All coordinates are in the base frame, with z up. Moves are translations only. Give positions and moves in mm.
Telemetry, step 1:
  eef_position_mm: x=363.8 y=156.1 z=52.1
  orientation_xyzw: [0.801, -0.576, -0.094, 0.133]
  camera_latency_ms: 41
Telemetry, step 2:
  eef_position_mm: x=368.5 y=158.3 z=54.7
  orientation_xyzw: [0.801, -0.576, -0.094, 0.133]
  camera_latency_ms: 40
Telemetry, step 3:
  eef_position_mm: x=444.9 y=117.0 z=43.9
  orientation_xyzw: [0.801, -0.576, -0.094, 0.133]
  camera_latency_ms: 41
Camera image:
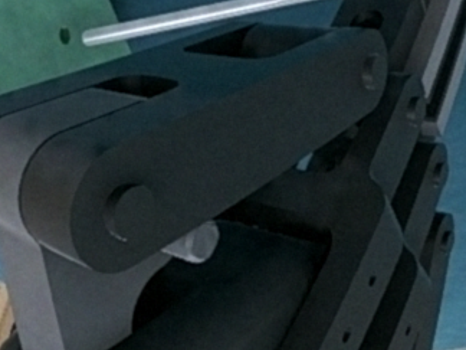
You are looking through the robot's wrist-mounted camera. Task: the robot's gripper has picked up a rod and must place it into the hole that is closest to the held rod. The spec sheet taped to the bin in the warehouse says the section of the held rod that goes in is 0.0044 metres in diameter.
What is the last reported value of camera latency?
41 ms
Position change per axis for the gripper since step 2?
x=76.4 y=-41.3 z=-10.8
